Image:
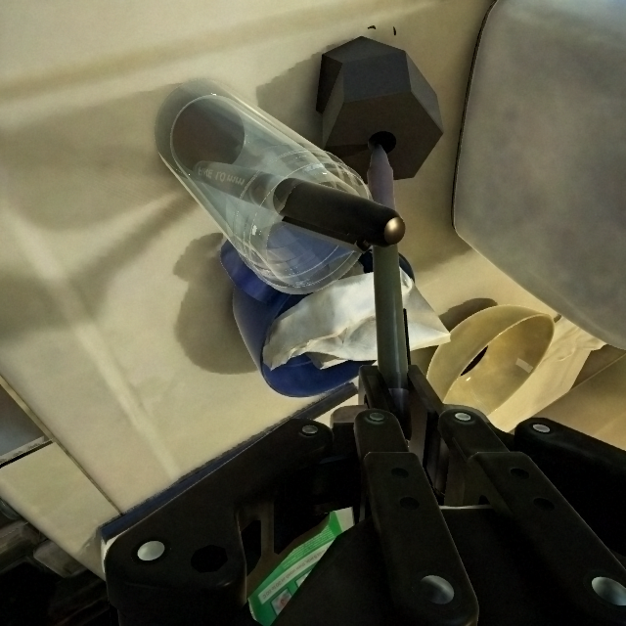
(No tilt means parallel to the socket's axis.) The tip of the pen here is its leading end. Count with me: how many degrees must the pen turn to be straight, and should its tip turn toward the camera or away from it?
3 degrees, away from the camera.
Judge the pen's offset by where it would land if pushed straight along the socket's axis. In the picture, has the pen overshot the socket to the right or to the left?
It has overshot to the left.
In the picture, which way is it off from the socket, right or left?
left
